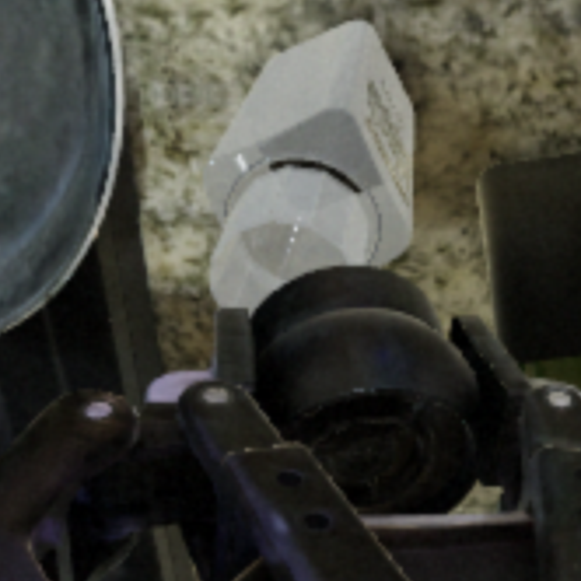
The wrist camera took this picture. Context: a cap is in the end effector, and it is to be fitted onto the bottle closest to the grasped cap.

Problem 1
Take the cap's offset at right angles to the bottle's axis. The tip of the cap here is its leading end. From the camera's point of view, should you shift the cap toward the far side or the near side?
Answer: The far side
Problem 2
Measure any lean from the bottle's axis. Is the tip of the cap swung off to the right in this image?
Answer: No.
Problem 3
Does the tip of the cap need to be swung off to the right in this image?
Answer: Yes.
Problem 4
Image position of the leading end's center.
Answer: (341, 349)
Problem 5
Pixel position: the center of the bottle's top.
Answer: (283, 285)
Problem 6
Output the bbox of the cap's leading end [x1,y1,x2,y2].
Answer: [239, 263, 439, 421]
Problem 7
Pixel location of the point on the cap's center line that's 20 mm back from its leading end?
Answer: (353, 409)
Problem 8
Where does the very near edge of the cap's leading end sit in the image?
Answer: (363, 264)
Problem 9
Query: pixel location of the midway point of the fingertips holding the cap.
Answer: (347, 344)
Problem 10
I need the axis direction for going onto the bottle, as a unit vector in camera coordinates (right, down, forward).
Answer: [0.26, -0.50, 0.82]
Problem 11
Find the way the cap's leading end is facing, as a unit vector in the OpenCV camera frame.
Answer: [0.01, -0.54, 0.84]
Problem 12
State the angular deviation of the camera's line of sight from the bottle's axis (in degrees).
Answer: 34.1
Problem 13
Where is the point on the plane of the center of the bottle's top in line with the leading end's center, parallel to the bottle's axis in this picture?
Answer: (352, 281)
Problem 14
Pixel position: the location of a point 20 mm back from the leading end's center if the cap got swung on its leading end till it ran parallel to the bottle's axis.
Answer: (330, 406)
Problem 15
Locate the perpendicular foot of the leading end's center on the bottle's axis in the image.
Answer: (263, 351)
